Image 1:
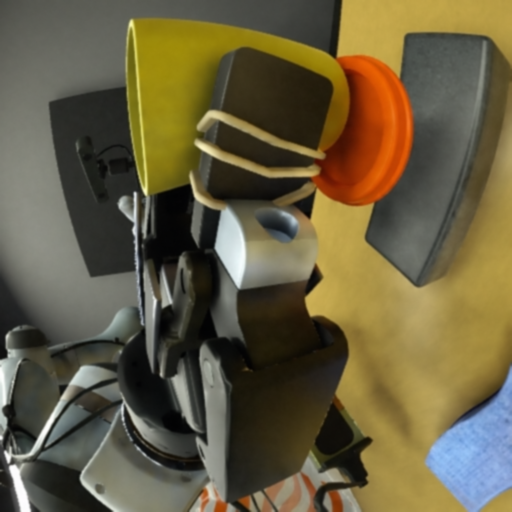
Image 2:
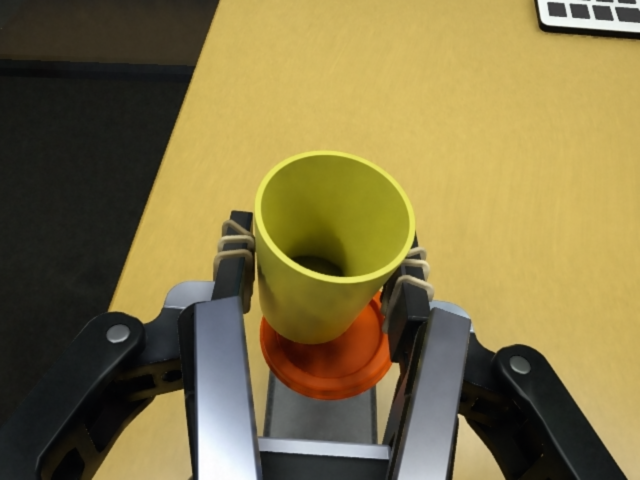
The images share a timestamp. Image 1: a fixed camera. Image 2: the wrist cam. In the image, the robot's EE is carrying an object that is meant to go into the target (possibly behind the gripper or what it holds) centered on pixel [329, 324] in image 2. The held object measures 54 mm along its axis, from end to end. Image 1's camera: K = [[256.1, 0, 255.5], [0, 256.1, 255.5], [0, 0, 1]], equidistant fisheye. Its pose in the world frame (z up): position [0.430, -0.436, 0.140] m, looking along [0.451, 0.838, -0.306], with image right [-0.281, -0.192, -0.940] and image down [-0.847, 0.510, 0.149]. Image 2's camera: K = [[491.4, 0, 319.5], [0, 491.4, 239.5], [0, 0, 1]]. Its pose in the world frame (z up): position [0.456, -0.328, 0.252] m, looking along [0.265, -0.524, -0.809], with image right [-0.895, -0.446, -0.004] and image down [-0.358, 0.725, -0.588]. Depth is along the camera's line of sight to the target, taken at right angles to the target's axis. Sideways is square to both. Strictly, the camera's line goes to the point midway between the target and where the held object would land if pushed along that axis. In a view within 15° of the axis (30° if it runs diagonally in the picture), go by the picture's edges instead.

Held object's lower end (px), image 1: (308, 101)
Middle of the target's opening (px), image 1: (337, 127)
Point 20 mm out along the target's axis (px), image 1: (280, 122)
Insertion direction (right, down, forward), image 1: [0.94, -0.15, 0.31]
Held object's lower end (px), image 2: (308, 298)
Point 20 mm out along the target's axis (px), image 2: (330, 298)
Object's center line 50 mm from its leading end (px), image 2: (334, 218)
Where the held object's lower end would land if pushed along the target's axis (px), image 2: (309, 306)
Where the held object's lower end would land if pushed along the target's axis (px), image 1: (325, 104)
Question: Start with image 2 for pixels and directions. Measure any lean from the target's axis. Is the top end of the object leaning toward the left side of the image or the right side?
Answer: Right side
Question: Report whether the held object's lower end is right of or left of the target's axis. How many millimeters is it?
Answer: Left, 8 mm
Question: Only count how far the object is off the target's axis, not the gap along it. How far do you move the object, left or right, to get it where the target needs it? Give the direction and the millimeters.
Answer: 8 mm right
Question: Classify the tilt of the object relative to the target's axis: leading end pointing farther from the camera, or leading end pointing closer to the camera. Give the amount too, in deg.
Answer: Farther, 3 degrees
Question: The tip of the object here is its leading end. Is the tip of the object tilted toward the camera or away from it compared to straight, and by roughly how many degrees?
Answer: Away from the camera, 3°
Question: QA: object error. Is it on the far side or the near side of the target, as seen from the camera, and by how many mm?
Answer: Far side, 8 mm
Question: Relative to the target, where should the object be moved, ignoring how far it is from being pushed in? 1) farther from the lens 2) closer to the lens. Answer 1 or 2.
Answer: 2
